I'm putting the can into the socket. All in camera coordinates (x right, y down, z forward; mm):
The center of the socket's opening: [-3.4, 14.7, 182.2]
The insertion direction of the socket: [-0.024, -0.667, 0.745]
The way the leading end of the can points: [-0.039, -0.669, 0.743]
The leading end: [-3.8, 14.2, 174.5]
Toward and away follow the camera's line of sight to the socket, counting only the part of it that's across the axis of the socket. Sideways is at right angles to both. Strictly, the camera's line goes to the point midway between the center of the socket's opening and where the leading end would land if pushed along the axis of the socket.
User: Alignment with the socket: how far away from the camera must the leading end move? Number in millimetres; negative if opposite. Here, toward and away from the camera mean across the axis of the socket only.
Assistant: 5.5
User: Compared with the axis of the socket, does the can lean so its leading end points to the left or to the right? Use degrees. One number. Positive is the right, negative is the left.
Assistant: -1
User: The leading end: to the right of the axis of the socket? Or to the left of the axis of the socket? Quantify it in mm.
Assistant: Left, 0.5 mm
